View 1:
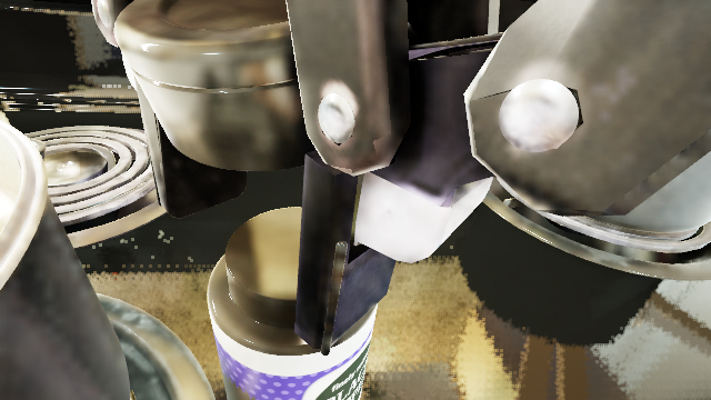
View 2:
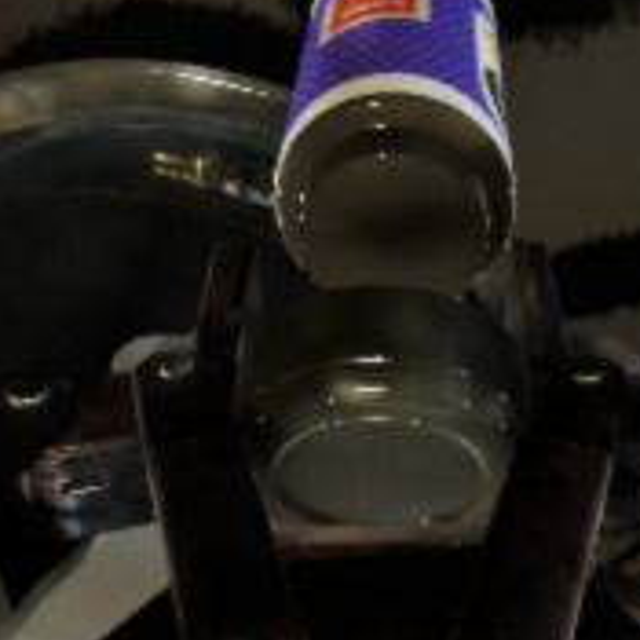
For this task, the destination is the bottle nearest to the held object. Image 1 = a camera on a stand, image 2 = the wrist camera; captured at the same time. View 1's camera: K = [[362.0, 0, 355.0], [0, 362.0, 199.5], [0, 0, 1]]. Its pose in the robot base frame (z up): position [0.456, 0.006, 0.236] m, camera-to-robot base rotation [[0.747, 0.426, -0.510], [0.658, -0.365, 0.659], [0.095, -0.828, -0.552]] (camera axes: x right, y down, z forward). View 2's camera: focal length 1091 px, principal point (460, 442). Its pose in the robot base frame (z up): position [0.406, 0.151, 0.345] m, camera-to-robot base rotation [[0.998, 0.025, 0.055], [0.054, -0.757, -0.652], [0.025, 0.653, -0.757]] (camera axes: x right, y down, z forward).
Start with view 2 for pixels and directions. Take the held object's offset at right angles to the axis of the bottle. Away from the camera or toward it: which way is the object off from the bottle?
away
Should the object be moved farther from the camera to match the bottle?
No
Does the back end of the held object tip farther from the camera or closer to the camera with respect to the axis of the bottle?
farther
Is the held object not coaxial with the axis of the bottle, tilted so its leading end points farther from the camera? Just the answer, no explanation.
no
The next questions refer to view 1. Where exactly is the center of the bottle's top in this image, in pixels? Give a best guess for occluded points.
(296, 245)
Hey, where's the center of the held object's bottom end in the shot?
(287, 97)
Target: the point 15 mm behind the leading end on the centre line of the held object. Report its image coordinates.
(267, 12)
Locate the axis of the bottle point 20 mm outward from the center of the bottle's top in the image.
(297, 175)
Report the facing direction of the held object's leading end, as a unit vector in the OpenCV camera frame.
[0.08, 0.70, 0.71]
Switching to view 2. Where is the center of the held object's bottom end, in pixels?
(384, 380)
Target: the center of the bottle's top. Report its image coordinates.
(393, 241)
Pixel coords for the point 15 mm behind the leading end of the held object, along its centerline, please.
(381, 463)
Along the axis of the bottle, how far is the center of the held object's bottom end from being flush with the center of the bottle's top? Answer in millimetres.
38 mm
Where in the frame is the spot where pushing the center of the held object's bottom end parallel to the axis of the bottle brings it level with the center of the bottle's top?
(389, 251)
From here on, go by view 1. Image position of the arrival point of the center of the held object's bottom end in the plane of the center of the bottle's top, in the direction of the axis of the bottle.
(288, 247)
